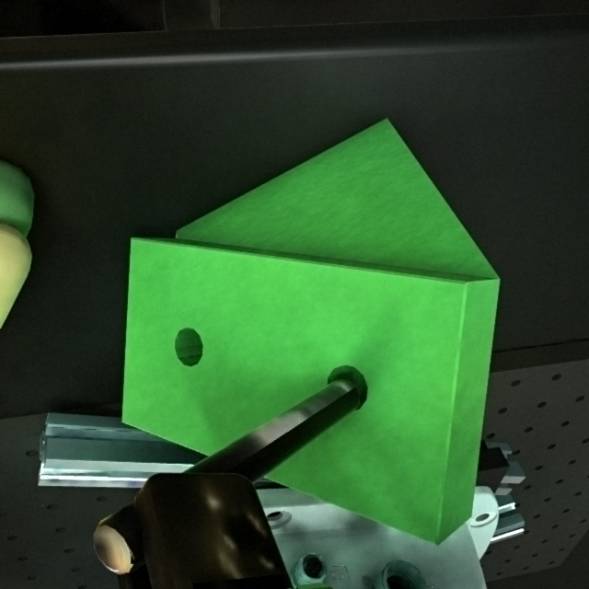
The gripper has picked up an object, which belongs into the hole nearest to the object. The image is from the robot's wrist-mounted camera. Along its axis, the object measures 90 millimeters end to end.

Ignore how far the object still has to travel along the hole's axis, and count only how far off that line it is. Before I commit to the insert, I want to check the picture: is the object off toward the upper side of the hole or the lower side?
It's off toward the lower side in the picture.
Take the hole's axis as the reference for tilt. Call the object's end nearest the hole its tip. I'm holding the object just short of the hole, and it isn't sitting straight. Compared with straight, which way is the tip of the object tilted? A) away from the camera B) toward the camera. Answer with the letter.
A
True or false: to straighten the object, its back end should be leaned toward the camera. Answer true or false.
false
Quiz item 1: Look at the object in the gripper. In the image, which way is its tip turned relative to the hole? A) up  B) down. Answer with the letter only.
A
